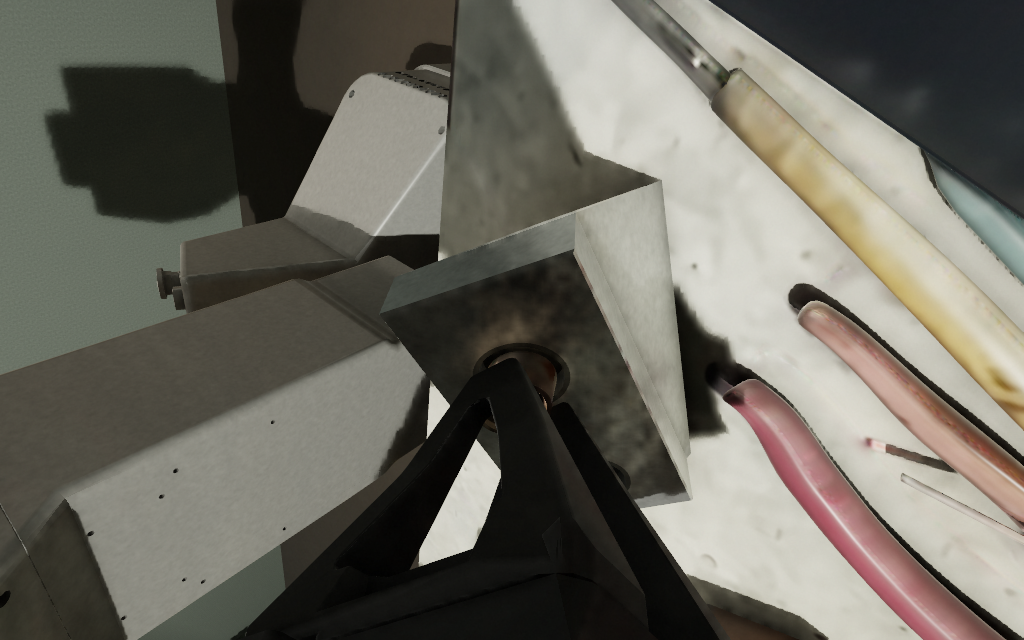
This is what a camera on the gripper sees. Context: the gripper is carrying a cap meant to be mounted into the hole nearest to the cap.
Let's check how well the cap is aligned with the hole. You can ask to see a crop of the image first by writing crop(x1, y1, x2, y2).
crop(450, 250, 640, 440)
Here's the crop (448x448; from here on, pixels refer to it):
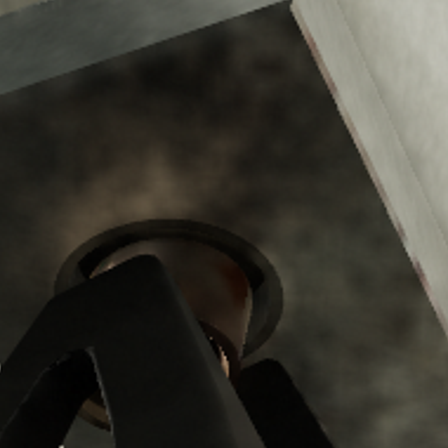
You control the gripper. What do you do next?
Move the cap 1.6 mm farther from the camera. Then push it straight in.
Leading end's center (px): (167, 296)
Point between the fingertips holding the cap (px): (169, 332)
